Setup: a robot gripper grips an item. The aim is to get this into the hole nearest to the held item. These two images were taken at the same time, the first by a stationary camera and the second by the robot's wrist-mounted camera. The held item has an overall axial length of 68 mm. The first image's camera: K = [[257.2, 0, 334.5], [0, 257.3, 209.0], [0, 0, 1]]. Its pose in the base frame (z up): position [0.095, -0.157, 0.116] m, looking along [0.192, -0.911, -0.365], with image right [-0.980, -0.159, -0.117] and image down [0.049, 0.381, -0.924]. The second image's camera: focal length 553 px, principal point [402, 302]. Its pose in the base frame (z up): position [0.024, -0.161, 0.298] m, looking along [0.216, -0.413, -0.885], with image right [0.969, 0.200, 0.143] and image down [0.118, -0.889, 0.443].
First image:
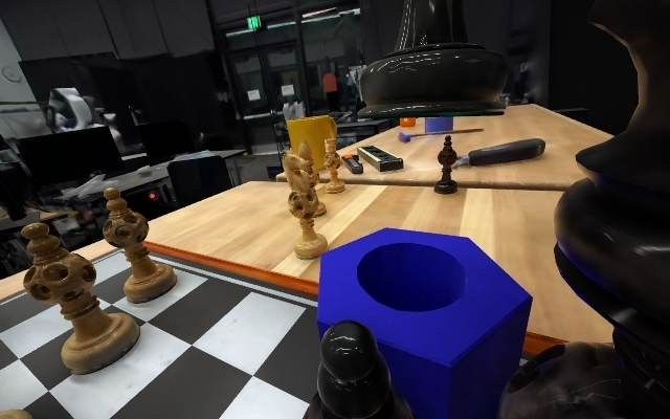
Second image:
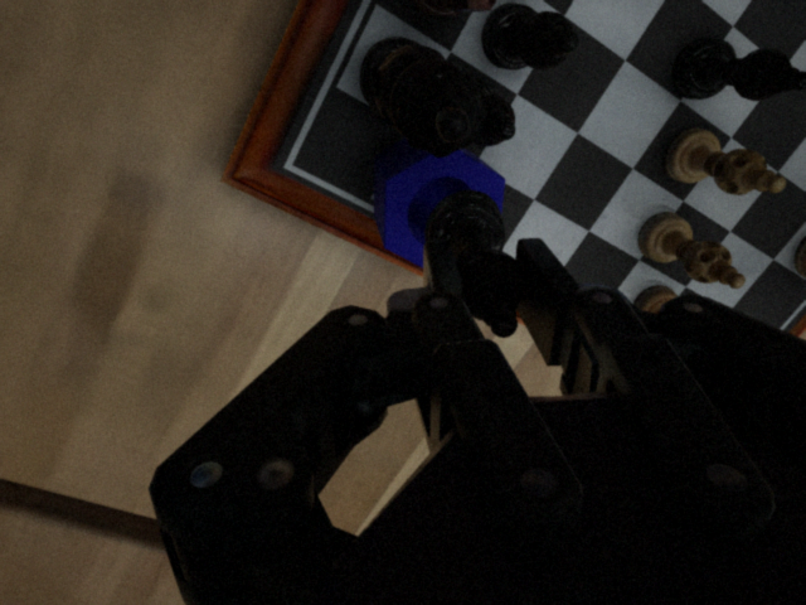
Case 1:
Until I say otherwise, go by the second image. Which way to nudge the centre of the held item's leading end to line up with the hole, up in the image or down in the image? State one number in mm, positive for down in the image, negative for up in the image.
7.7
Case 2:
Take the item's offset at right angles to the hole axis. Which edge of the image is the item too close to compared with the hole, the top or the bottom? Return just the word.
top
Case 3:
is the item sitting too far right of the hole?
no
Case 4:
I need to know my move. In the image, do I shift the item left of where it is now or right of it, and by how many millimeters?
Right of it, 1.7 mm
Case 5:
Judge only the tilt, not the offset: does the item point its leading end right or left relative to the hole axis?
Right
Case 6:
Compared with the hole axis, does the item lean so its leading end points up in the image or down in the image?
Up
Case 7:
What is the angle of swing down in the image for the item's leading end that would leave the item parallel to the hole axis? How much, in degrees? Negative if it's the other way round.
2.0
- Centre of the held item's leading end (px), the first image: [422, 117]
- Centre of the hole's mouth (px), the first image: [406, 270]
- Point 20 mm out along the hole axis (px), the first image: [405, 208]
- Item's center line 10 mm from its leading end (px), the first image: [426, 63]
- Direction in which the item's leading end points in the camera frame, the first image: [0.02, 0.94, 0.33]
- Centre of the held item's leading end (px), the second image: [465, 230]
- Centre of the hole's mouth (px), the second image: [444, 214]
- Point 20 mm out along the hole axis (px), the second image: [454, 229]
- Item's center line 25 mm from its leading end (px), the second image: [476, 258]
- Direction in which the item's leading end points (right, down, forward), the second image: [-0.05, -0.48, 0.88]
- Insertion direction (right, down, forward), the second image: [-0.14, -0.44, 0.88]
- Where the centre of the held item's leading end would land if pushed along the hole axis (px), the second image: [441, 197]
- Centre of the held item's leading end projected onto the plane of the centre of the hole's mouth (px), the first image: [421, 286]
